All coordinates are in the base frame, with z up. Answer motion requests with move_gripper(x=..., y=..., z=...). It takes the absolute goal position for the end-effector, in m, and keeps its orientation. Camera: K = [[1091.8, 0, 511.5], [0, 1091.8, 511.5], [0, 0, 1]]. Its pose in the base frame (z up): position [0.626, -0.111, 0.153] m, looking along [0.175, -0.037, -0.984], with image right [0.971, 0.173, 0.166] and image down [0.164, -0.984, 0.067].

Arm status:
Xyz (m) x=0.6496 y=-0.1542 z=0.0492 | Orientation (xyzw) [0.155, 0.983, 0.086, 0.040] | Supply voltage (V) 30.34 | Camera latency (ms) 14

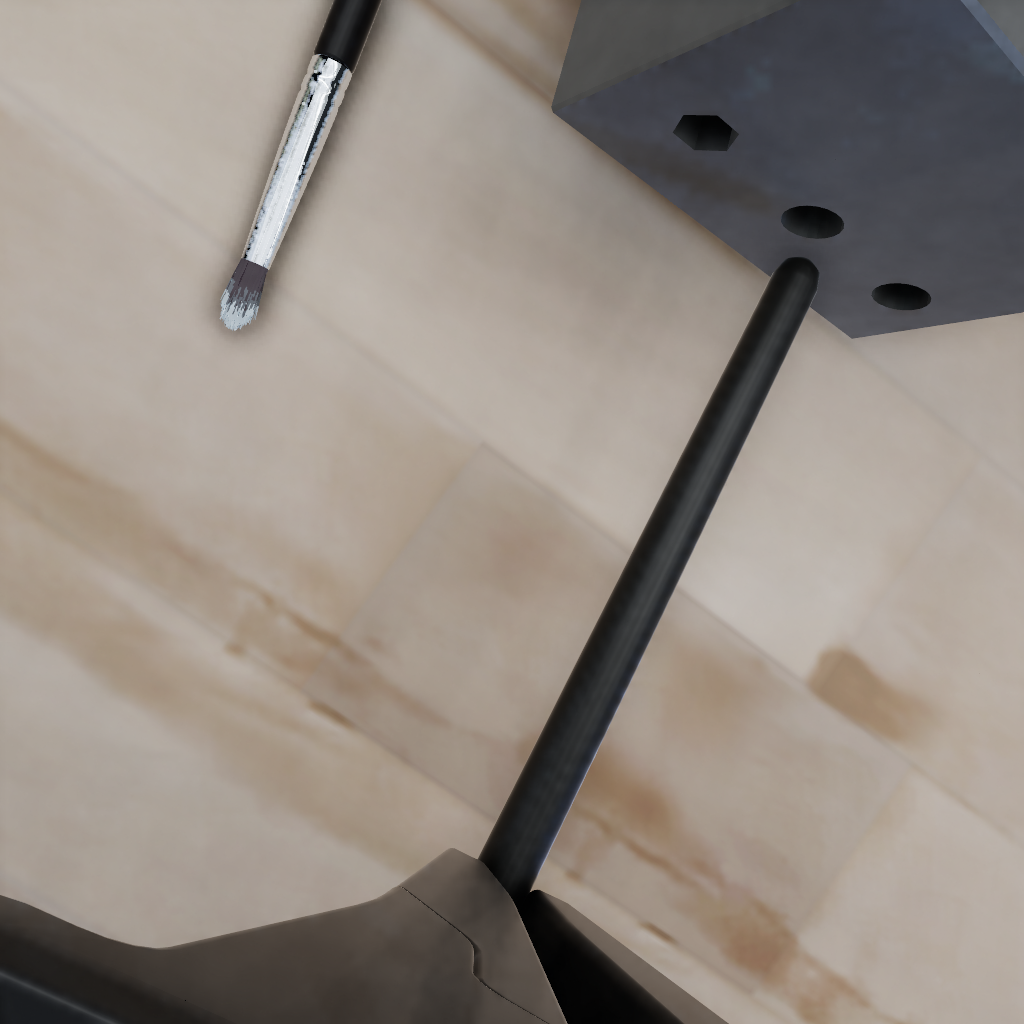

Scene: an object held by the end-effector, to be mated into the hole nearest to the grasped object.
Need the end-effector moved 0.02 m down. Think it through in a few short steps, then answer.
Now at x=0.6496 y=-0.1542 z=0.0492
Move by x=0.0000 y=0.0000 z=-0.0200
x: 0.6496 + 0.0000 = 0.6496
y: -0.1542 + 0.0000 = -0.1542
z: 0.0492 - 0.0200 = 0.0292
So: move_gripper(x=0.6496, y=-0.1542, z=0.0292)

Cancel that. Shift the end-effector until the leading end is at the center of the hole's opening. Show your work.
Now at x=0.6496 y=-0.1542 z=0.0492
Move by x=0.0005 y=0.0044 z=-0.0012
x: 0.6496 + 0.0005 = 0.6501
y: -0.1542 + 0.0044 = -0.1498
z: 0.0492 - 0.0012 = 0.0480
So: move_gripper(x=0.6501, y=-0.1498, z=0.0480)

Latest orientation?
[0.155, 0.983, 0.086, 0.040]
